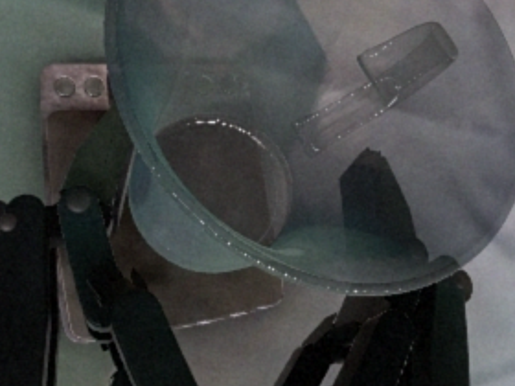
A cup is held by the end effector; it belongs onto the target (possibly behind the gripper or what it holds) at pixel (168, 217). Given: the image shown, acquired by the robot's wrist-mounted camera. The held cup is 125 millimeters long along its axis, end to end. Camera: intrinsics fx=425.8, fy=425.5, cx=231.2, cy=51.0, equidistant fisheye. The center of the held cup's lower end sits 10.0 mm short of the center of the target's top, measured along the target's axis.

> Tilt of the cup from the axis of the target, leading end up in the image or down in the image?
down
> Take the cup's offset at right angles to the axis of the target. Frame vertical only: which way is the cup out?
Toward the top
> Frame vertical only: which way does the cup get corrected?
Toward the bottom
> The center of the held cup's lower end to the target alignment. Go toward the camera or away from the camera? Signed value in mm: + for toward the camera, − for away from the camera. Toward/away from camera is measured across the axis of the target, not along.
17.5
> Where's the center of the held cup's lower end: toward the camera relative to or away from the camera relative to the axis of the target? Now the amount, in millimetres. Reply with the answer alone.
away, 17.5 mm
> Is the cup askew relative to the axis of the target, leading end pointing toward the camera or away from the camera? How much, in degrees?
away, 6 degrees
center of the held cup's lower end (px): (210, 192)
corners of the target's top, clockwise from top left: (45, 109), (252, 102), (286, 301), (71, 343)
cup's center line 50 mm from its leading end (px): (244, 158)
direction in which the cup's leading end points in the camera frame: [-0.26, 0.51, 0.82]
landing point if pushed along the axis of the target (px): (202, 194)
